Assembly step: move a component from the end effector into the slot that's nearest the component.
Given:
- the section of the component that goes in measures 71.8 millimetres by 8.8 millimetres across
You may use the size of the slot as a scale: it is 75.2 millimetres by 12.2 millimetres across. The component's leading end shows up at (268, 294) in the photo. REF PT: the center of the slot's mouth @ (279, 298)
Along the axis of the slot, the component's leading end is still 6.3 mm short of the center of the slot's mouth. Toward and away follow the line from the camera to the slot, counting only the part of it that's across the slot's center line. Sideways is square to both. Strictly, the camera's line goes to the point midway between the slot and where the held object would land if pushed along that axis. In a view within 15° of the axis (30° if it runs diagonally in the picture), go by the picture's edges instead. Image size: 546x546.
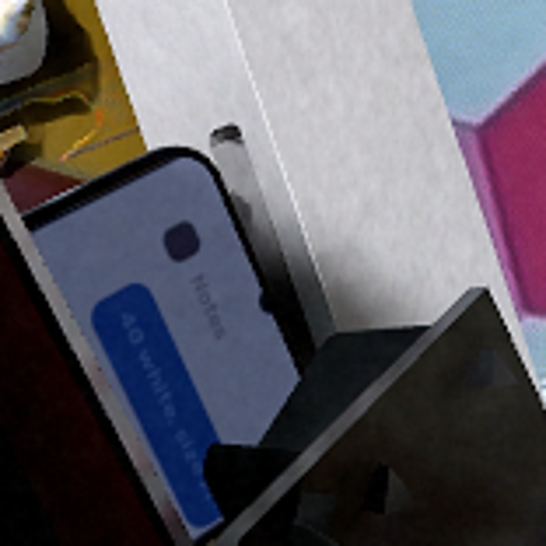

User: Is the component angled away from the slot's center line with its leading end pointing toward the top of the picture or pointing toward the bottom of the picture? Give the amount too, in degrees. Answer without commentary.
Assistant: Up, 3°

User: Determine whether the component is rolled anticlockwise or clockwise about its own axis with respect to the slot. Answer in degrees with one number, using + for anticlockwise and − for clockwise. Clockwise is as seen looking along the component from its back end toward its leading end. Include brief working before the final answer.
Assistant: Across its leading end, its midline runs from (207, 151) to (326, 428)
Matched to the slot, that would run from (201, 152) to (334, 432)
So it's rolled about 6° clockwise
Answer: -6

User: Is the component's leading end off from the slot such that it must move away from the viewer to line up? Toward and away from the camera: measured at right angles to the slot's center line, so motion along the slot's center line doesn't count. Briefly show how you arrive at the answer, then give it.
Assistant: Leading end at (268, 294), slot at (279, 298)
Gap along the axis ≈ 6.3 mm
Pushed straight in, it lands at (291, 283)
Its miss has a component of 17.5 px toward the viewer
Scale that way ≈ 2.9 px/mm
Offset = 17.5 / 2.9 = 6.0 mm
Answer: Yes

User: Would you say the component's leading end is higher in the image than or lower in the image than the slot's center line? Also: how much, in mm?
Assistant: Higher, 1.7 mm

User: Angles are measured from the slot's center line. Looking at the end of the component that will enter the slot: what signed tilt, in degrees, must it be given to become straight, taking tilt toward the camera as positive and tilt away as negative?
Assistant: -15°

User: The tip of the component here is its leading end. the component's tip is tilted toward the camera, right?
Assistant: yes

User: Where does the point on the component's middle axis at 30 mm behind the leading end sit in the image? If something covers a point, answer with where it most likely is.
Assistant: (137, 372)

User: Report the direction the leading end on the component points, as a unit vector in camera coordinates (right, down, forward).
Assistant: [0.84, -0.43, 0.34]
